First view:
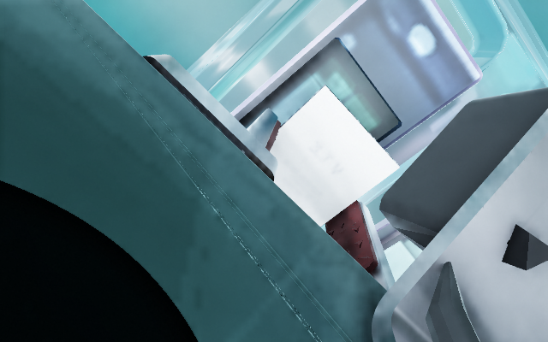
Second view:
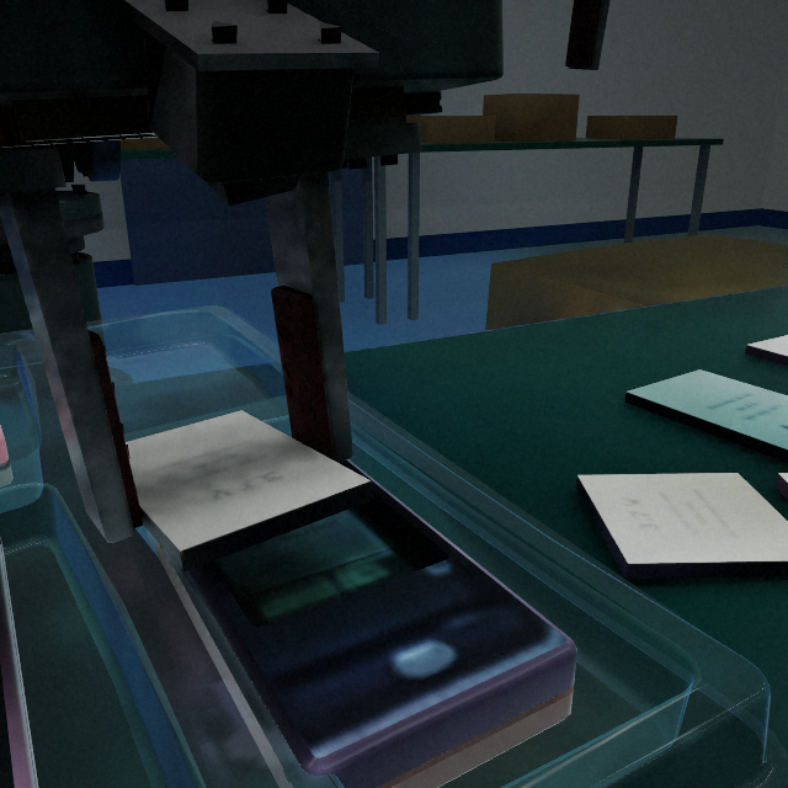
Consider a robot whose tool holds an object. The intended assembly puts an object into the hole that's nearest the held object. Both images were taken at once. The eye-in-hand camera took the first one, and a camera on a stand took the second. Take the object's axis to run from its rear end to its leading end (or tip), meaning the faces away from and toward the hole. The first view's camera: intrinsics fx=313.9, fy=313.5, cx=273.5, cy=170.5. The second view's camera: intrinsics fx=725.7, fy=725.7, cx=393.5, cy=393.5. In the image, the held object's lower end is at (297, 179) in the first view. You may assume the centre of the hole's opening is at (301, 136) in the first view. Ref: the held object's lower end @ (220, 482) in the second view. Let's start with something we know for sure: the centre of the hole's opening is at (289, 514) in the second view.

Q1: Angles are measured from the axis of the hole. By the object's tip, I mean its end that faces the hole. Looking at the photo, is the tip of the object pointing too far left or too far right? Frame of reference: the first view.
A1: It's pointing too far right.
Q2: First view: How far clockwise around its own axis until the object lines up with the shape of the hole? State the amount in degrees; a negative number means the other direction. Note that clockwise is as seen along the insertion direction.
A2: 4
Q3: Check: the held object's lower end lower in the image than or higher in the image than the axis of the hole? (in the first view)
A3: Lower
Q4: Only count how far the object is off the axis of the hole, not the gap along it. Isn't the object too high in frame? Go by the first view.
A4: No
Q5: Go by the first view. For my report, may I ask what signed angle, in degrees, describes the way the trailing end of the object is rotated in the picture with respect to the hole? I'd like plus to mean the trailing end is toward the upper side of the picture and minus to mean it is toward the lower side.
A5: -5°
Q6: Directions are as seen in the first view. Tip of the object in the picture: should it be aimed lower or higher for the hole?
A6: lower
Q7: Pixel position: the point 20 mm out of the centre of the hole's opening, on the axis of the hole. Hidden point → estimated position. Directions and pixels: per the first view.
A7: (301, 147)
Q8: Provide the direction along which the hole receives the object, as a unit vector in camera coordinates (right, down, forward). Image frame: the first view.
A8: [0.08, -0.29, 0.95]
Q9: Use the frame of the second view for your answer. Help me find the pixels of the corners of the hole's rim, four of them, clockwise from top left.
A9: (155, 477), (312, 440), (454, 558), (252, 630)
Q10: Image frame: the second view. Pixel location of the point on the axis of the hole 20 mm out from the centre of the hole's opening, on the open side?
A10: (284, 434)
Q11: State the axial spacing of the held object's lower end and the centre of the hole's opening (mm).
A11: 6 mm
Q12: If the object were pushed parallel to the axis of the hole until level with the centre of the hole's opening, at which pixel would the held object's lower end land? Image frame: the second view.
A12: (223, 505)
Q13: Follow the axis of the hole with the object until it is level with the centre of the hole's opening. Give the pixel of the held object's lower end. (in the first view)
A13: (297, 175)
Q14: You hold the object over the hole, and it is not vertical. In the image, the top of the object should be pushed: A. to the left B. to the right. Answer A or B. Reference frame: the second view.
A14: B
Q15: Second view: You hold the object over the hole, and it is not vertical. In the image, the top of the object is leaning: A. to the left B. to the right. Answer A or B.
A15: A
